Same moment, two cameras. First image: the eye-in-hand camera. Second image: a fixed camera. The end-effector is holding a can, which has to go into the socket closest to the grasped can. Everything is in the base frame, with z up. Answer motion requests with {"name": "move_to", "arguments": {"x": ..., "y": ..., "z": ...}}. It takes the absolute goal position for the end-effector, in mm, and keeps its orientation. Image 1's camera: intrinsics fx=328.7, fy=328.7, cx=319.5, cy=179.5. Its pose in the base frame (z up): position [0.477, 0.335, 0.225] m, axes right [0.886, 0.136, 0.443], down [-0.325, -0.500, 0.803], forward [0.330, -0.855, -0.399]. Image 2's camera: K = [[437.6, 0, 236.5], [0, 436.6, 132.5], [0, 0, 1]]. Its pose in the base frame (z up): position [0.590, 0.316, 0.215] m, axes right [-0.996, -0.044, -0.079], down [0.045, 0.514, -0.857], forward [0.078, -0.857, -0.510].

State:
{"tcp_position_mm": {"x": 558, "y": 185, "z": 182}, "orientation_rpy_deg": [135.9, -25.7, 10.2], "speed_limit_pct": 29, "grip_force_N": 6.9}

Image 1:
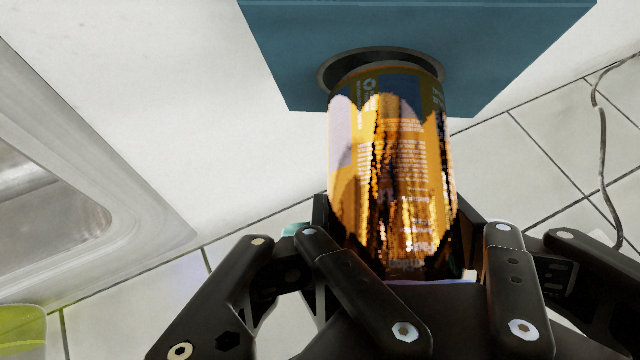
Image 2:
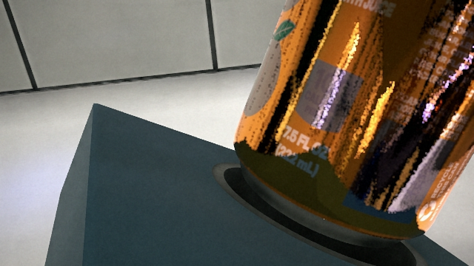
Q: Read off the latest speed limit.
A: 29%
